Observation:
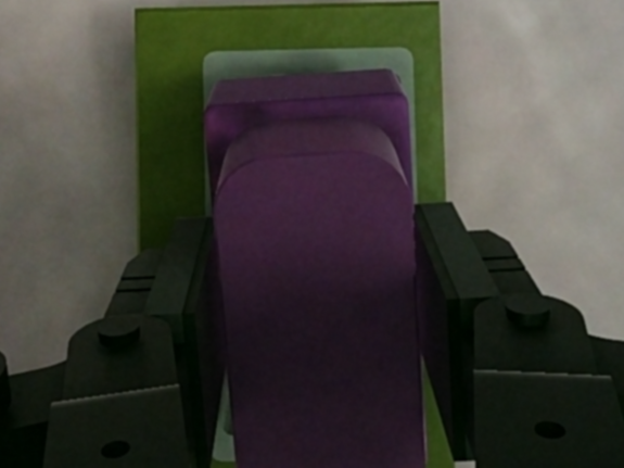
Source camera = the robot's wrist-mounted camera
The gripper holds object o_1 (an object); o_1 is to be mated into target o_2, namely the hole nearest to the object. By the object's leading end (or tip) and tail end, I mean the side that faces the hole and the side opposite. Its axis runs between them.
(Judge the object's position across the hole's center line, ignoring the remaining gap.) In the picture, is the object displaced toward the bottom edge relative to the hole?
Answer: No

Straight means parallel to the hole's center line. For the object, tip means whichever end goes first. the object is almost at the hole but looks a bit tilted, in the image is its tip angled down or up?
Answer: its tip is angled up.

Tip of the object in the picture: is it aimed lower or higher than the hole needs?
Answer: higher

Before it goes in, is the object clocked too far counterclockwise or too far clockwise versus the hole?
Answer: counterclockwise

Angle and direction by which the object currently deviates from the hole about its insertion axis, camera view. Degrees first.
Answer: 3° counterclockwise

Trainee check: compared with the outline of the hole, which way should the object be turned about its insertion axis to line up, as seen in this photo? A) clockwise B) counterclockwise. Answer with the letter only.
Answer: A
